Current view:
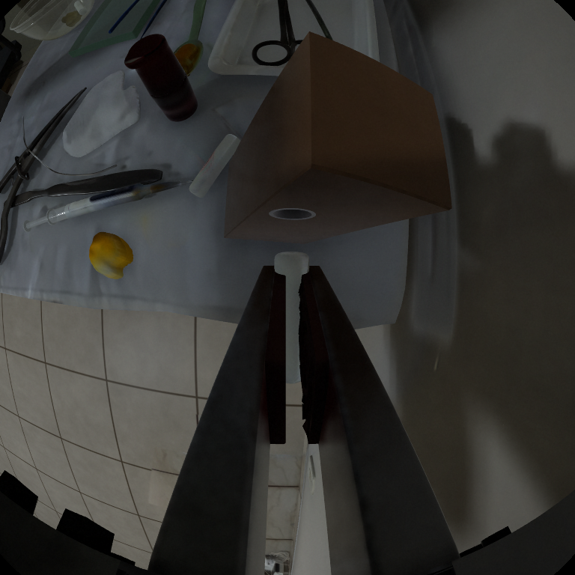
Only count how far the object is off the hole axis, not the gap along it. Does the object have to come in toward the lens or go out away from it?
out
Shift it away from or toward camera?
Away
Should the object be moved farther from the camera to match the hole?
Yes
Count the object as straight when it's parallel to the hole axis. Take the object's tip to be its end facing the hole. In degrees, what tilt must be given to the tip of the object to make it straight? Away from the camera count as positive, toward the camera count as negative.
+12°
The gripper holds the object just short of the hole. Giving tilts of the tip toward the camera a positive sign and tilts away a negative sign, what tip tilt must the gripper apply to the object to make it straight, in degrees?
-12°
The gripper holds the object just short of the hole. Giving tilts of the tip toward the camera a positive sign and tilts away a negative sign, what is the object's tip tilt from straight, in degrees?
+12°
